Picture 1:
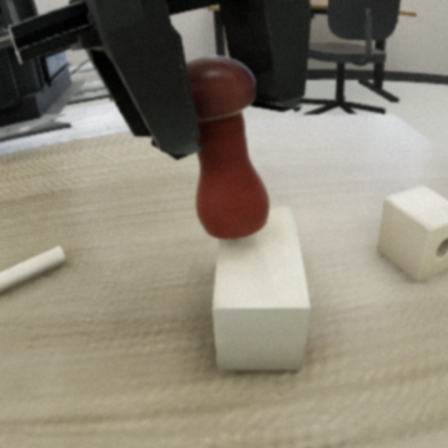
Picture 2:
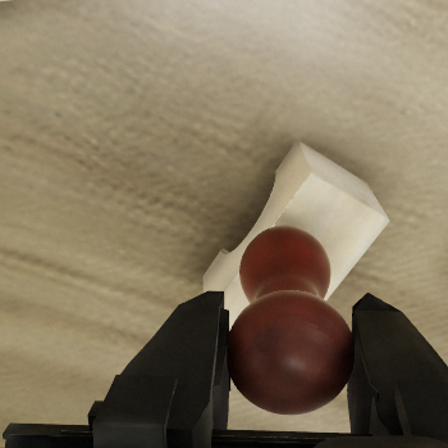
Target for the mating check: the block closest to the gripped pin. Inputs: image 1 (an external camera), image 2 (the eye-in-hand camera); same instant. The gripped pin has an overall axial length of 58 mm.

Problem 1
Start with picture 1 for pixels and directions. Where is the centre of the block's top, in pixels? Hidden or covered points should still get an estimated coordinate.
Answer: (259, 248)

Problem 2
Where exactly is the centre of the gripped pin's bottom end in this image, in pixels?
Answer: (235, 222)

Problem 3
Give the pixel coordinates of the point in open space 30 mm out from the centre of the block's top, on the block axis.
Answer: (258, 170)

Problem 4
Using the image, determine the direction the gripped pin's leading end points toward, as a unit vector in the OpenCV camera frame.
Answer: [0.20, 0.77, 0.61]

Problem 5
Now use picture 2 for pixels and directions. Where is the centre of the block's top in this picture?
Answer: (293, 274)

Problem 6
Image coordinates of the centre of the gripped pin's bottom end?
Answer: (284, 261)

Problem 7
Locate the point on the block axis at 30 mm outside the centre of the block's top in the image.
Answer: (307, 333)

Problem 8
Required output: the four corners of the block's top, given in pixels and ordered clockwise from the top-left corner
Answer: (310, 171), (391, 220), (278, 362), (201, 325)

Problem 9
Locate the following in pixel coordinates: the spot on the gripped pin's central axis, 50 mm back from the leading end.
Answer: (290, 360)

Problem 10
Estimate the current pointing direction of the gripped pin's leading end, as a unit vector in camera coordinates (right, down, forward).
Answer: [0.00, -0.37, 0.93]

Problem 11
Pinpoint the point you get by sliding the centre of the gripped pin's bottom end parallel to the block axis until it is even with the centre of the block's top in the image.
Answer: (281, 249)

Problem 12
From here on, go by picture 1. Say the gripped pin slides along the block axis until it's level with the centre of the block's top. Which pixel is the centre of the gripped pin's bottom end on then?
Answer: (236, 240)

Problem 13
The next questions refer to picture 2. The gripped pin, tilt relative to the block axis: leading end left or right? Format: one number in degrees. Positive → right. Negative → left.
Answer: 3.7

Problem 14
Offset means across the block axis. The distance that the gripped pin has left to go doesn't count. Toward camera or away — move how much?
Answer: 9.5 mm away from the camera.

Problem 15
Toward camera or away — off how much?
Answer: 9.5 mm toward the camera.

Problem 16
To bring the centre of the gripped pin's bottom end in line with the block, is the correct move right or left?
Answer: right

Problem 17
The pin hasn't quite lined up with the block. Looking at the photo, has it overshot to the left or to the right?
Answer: It has overshot to the left.

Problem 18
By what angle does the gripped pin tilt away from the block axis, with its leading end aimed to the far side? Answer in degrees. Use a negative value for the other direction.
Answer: 5.9

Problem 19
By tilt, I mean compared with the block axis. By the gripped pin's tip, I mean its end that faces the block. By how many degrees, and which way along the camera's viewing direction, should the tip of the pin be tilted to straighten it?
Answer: 5.9° toward the camera

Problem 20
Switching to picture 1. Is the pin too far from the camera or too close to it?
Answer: Too far from the camera, by 5.5 mm.

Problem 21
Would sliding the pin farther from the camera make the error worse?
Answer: Yes
